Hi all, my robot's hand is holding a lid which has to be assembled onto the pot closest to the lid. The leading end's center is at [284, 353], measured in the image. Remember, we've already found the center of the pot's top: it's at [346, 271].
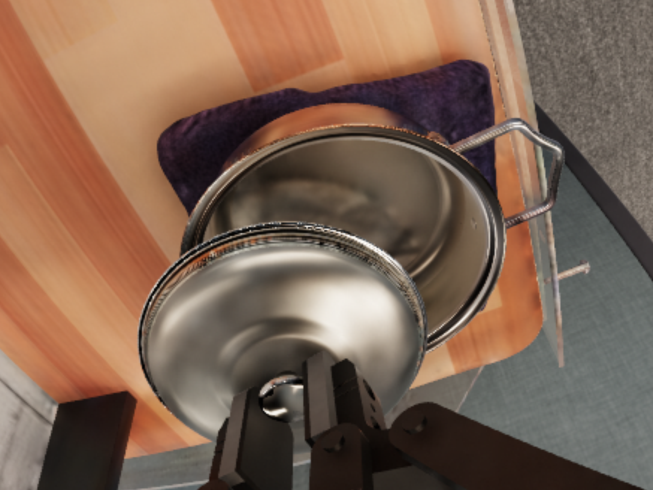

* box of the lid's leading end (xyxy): [137, 221, 427, 449]
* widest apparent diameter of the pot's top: 315 px
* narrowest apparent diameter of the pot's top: 238 px
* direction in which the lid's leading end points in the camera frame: [-0.10, -0.37, 0.92]
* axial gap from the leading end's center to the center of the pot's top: 10.9 mm
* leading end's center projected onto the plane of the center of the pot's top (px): [283, 328]
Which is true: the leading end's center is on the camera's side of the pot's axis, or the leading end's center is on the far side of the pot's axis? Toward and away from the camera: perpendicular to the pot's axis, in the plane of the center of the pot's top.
far side
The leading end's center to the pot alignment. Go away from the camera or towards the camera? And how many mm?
towards, 22.1 mm
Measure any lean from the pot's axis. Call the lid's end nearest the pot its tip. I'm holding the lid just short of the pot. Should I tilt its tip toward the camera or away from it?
Toward the camera.
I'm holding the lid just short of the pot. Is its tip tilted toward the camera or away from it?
Away from the camera.
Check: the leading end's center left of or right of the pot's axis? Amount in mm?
left, 21.0 mm
